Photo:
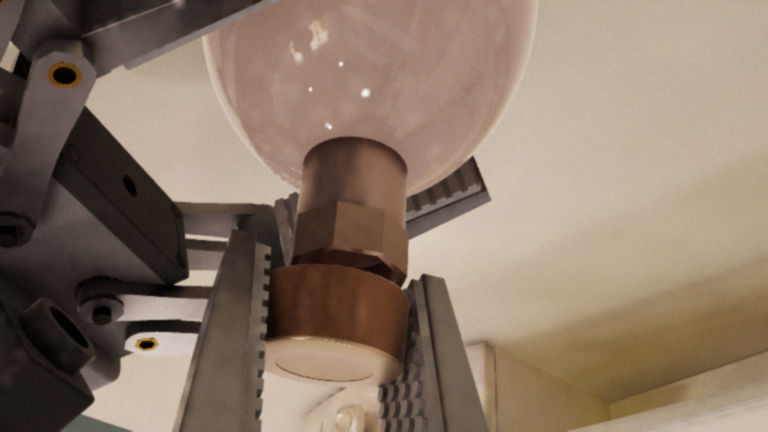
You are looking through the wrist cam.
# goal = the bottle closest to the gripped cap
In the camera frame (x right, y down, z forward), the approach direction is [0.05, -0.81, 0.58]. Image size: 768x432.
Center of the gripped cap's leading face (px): (333, 293)
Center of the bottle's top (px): (345, 278)
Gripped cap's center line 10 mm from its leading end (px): (327, 343)
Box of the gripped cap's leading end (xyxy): [257, 262, 409, 320]
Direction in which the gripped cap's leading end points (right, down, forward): [0.10, -0.89, 0.44]
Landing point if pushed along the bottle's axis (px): (335, 278)
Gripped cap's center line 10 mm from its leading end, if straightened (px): (329, 340)
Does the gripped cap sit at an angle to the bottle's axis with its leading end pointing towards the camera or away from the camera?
Towards
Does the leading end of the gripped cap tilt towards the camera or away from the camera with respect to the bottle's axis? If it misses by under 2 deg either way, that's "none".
Towards
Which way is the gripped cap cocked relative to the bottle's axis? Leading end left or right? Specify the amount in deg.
Right, 2 deg
